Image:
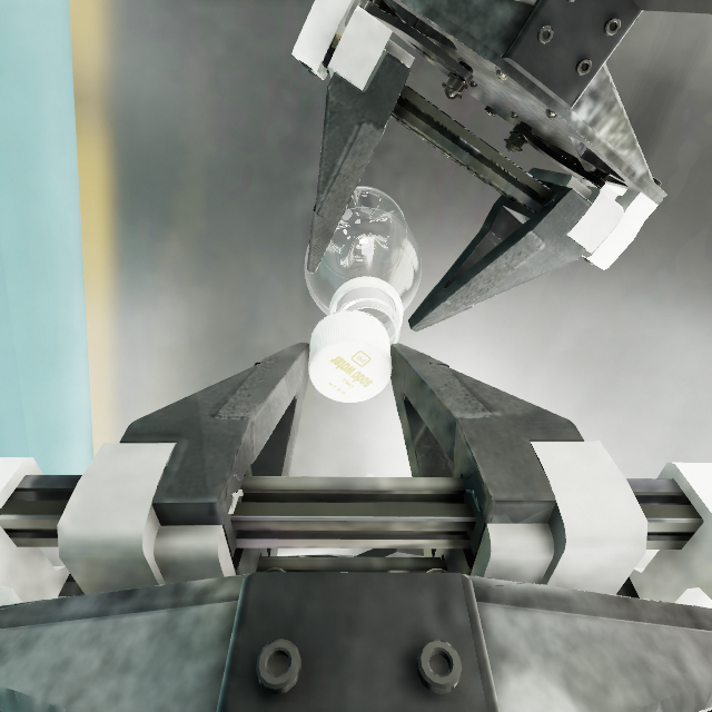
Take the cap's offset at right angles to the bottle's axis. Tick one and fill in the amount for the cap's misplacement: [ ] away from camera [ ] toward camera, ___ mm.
Away from camera, 2.6 mm
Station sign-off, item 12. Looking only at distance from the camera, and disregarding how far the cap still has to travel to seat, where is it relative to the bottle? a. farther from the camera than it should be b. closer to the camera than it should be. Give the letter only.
a
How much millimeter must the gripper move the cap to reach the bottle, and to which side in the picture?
6.8 mm to the right
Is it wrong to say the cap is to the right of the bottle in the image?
Yes
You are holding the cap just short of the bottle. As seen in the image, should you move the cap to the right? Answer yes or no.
Yes
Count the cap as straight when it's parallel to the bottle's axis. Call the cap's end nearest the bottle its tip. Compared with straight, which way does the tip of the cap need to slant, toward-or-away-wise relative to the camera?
Away from the camera
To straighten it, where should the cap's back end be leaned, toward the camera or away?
It should be leaned toward the camera.
